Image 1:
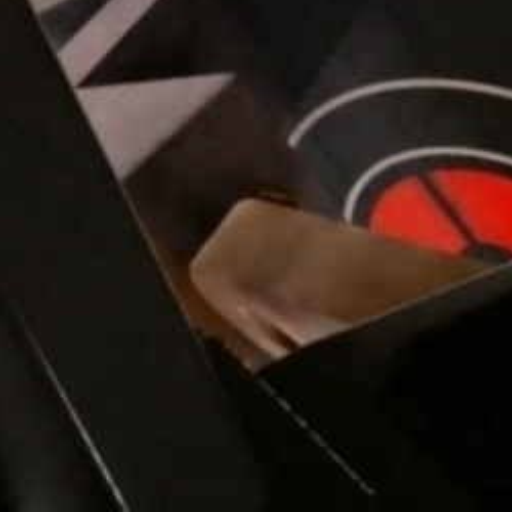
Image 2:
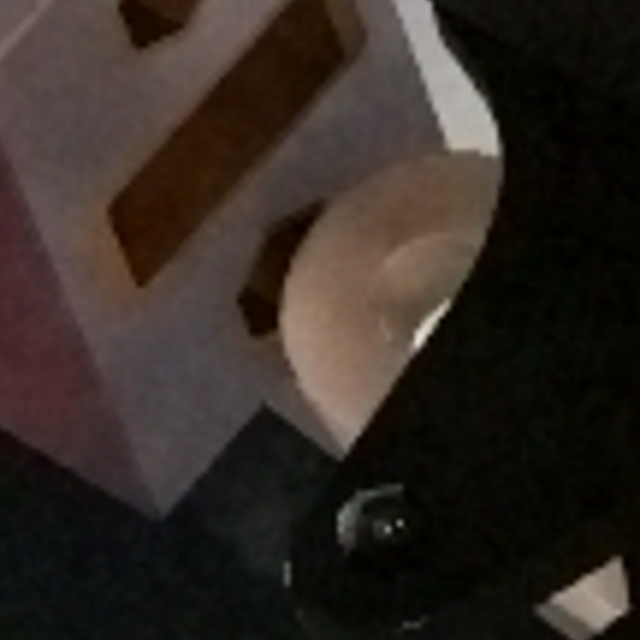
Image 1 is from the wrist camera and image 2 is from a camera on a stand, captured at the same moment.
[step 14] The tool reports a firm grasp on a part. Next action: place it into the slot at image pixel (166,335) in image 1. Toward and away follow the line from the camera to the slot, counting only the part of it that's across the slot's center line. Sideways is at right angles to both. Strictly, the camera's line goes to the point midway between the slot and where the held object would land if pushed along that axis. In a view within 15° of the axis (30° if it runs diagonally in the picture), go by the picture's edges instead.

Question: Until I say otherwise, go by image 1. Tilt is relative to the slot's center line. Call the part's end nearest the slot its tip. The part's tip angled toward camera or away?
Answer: toward

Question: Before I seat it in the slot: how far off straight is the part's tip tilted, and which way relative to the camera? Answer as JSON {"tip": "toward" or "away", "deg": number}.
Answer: {"tip": "toward", "deg": 6}

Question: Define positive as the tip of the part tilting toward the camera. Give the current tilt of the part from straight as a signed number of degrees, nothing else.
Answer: 6

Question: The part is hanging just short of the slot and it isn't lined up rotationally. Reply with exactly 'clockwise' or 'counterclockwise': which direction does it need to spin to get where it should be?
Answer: clockwise

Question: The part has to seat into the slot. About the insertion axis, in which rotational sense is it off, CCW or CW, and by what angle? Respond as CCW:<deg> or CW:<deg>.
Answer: CCW:8

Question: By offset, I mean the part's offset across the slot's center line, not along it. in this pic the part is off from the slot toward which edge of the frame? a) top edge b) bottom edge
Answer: a

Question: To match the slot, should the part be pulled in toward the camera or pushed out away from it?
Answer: Pulled in

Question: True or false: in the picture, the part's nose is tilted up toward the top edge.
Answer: True
